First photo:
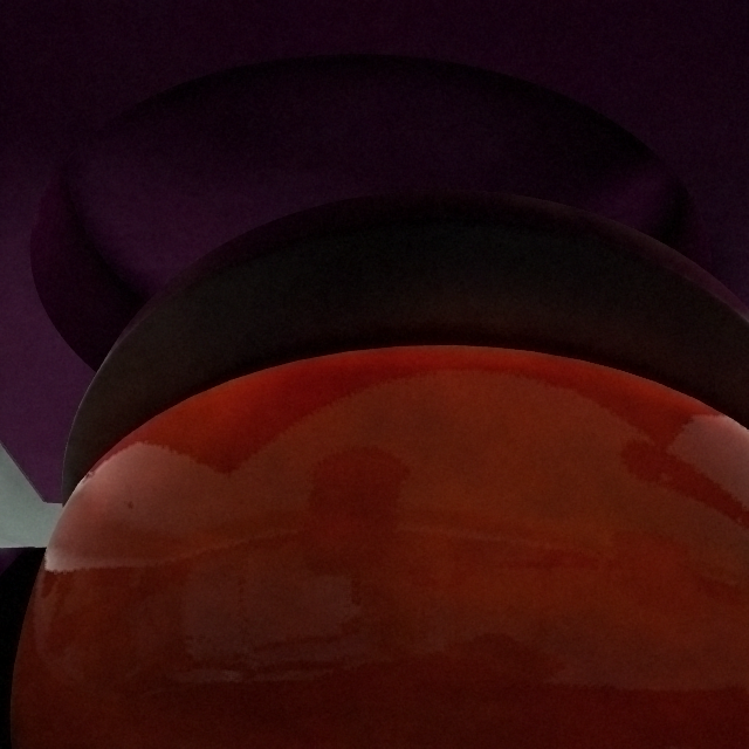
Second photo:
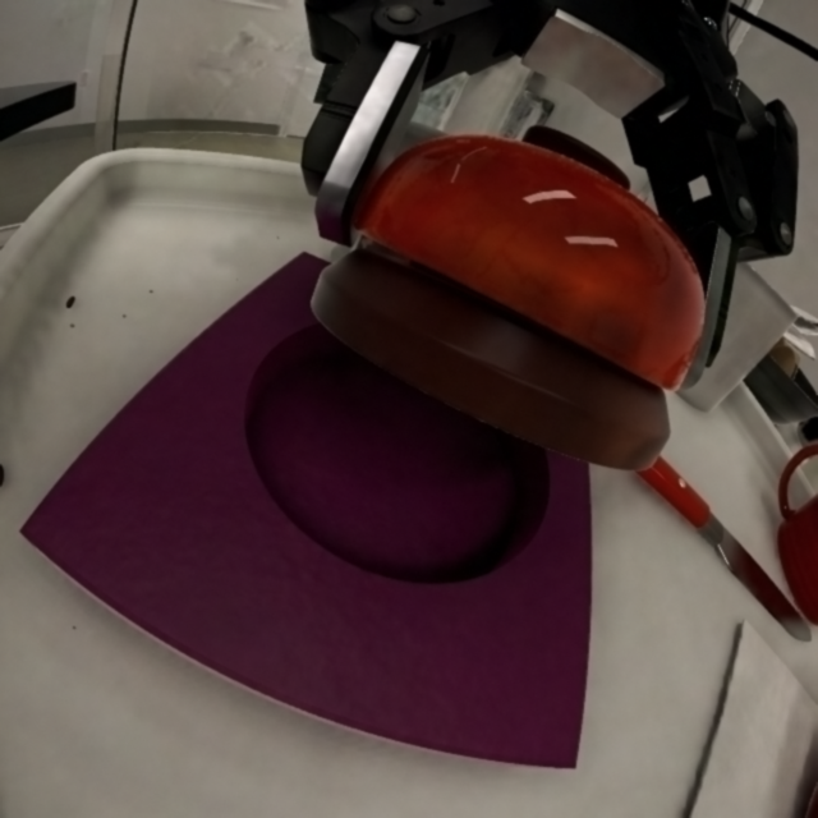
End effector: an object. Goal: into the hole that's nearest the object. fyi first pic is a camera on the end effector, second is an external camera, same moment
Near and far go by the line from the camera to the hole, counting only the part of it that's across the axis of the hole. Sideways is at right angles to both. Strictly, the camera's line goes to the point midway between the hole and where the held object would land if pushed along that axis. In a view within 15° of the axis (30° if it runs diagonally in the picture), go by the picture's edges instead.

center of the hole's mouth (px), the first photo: [369, 329]
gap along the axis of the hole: 2.3 cm
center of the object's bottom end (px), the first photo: [434, 520]
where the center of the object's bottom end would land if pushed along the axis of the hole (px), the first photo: [432, 332]
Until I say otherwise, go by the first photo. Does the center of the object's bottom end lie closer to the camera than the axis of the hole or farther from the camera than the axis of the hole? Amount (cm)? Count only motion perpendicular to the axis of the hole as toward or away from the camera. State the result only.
farther, 0.1 cm
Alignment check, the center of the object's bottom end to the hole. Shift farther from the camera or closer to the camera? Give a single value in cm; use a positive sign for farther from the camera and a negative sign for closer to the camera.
-0.1
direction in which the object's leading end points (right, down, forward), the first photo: [0.06, -0.58, 0.81]
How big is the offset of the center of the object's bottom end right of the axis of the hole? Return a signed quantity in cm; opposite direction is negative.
+0.7
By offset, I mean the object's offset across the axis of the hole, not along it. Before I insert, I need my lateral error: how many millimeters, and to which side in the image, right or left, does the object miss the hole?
7 mm, right
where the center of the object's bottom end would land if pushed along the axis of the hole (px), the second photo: [442, 436]
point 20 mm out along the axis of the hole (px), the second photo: [449, 360]
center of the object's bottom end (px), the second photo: [490, 365]
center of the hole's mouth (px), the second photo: [413, 422]
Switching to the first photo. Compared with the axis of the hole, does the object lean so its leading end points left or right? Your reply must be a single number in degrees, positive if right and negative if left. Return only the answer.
+1
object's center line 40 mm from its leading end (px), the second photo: [571, 180]
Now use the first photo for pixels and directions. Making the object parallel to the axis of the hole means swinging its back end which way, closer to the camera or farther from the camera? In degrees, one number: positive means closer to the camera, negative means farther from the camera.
-24
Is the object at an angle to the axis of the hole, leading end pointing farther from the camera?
yes
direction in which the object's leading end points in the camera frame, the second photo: [-0.37, 0.86, 0.34]
